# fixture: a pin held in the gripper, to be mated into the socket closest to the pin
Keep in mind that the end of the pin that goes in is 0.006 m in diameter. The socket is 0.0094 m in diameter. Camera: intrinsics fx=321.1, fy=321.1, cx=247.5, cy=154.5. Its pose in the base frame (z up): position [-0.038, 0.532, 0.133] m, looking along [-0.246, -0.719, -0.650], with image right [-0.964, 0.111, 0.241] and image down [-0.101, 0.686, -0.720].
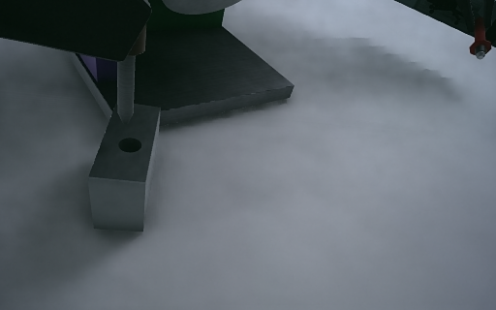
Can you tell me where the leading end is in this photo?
(125, 123)

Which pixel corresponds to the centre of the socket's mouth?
(130, 145)

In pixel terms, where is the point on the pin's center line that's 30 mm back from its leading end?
(126, 59)

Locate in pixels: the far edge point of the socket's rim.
(130, 137)

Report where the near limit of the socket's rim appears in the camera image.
(130, 152)

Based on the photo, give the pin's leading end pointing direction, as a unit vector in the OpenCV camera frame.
[-0.26, 0.71, 0.65]

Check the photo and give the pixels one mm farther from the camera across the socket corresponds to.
1.6

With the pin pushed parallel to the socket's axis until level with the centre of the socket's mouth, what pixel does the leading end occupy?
(125, 137)

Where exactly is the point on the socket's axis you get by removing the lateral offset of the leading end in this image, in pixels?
(130, 131)

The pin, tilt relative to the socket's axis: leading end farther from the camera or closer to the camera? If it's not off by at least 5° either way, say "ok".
ok

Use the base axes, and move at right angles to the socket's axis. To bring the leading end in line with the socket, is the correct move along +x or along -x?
-x

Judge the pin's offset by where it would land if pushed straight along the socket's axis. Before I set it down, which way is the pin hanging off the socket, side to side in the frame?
Left

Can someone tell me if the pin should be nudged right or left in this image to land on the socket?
It should be nudged right.

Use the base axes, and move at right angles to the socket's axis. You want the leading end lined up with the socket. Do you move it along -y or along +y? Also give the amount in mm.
+y, 4.5 mm

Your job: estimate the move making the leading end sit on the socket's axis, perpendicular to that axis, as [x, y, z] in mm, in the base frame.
[-2.6, 4.5, 0.0]

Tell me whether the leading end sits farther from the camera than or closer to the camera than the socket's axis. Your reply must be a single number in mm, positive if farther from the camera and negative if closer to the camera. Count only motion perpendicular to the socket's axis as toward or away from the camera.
4.8
